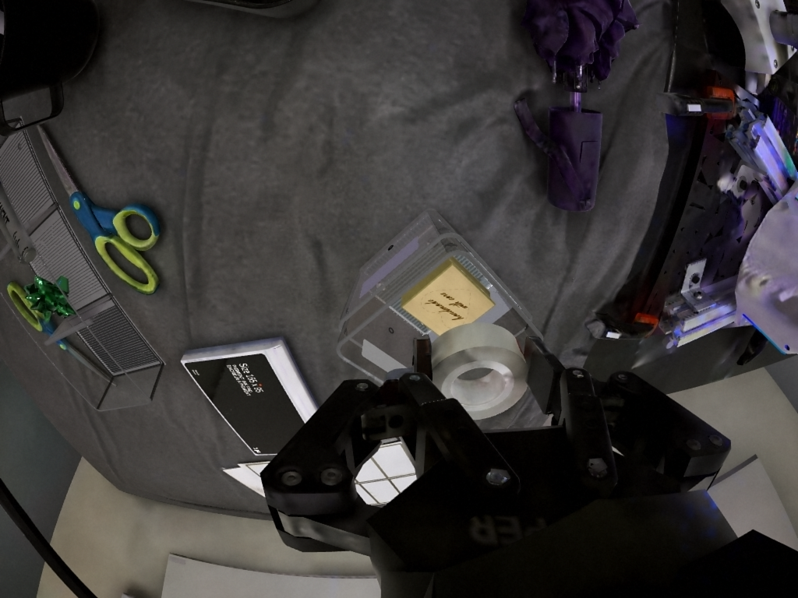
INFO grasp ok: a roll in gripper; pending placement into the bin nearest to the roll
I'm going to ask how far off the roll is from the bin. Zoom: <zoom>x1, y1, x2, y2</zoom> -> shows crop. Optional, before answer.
<zoom>260, 80, 680, 500</zoom>
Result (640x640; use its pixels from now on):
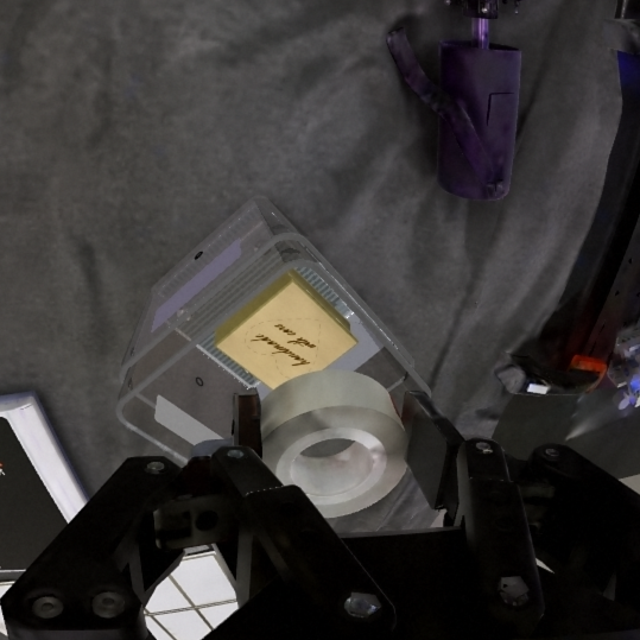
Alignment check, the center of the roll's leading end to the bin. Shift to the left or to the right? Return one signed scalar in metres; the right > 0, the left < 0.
-0.0129
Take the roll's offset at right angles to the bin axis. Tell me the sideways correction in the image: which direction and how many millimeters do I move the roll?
Left, 12.9 mm
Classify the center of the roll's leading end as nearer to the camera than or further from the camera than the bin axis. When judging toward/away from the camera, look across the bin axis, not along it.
Nearer
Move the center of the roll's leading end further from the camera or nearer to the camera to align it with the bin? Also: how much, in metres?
Further, 0.0097 m
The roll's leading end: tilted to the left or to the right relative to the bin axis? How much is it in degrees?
Right, 4 deg
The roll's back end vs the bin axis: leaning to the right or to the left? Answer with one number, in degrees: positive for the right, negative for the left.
-4
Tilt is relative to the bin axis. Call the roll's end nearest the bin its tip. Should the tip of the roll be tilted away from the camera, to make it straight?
No
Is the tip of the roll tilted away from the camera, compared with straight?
Yes
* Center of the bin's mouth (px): [282, 408]
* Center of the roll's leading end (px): [323, 429]
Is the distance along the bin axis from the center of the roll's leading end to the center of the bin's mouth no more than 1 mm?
No
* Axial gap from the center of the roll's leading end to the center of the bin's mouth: 0.0259 m
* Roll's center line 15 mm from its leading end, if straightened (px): [333, 461]
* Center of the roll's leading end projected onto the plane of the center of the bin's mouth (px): [308, 382]
